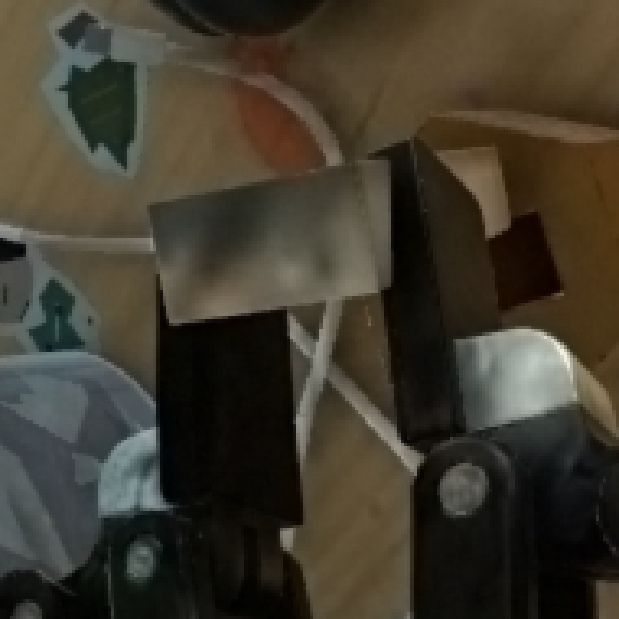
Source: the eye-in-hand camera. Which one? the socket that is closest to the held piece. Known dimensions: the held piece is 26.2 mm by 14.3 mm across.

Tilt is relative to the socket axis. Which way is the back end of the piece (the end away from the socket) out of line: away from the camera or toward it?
Toward it
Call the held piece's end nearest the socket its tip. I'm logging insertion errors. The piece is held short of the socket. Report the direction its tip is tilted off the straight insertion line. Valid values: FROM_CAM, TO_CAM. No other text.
FROM_CAM
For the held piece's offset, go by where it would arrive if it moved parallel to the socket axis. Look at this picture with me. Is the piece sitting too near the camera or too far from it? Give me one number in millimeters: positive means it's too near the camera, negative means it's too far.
-2.4 mm
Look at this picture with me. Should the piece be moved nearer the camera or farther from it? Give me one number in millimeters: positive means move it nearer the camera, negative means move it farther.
+2.4 mm
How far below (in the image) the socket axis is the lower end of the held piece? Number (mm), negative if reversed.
-14.7
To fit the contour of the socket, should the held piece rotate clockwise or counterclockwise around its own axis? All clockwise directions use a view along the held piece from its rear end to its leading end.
counterclockwise
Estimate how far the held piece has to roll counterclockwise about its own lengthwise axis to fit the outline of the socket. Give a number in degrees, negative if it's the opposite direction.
8
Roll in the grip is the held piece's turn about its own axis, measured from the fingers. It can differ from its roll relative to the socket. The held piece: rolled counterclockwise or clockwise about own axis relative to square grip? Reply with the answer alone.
clockwise
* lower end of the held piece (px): (433, 200)
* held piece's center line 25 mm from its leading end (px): (391, 211)
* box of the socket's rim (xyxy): [404, 206, 565, 336]
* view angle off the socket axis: 28°
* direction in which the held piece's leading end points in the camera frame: [0.35, 0.04, 0.94]
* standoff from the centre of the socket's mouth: 6.5 mm
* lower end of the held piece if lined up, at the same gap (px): (465, 279)
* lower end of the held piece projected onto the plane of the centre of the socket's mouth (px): (450, 197)
